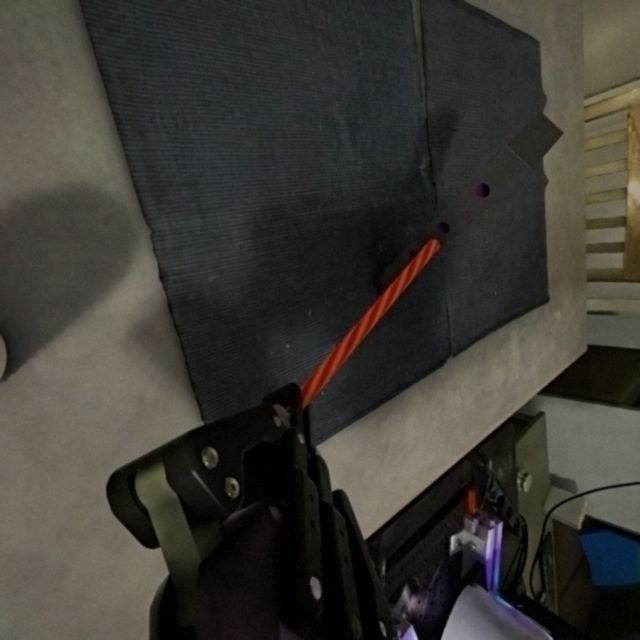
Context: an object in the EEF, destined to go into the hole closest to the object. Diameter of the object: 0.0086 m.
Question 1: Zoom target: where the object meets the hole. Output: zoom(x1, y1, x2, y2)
zoom(410, 200, 510, 300)
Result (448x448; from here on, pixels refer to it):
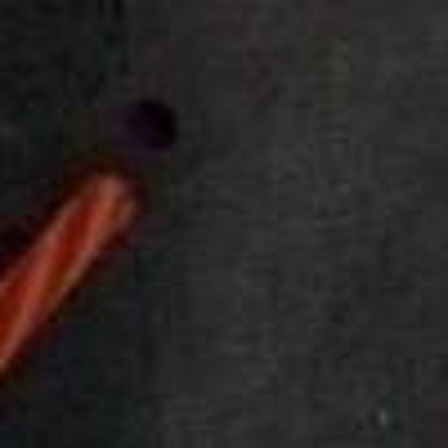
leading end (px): (109, 197)
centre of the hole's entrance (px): (149, 123)
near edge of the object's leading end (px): (124, 182)
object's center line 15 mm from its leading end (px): (68, 246)
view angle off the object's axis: 40°
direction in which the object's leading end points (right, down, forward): [0.61, -0.63, 0.48]
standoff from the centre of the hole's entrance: 23.6 mm
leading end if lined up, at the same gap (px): (81, 195)
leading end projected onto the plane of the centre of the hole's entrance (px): (177, 125)
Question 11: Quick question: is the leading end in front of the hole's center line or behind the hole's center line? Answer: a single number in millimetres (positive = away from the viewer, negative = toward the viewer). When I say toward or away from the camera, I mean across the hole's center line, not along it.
-3.6
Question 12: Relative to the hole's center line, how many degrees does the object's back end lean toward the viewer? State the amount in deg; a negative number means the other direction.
3
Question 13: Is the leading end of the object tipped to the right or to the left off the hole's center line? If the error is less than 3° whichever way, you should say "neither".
neither
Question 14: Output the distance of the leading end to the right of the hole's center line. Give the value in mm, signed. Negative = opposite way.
3.7
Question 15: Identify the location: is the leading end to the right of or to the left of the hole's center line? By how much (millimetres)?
3.7 mm right
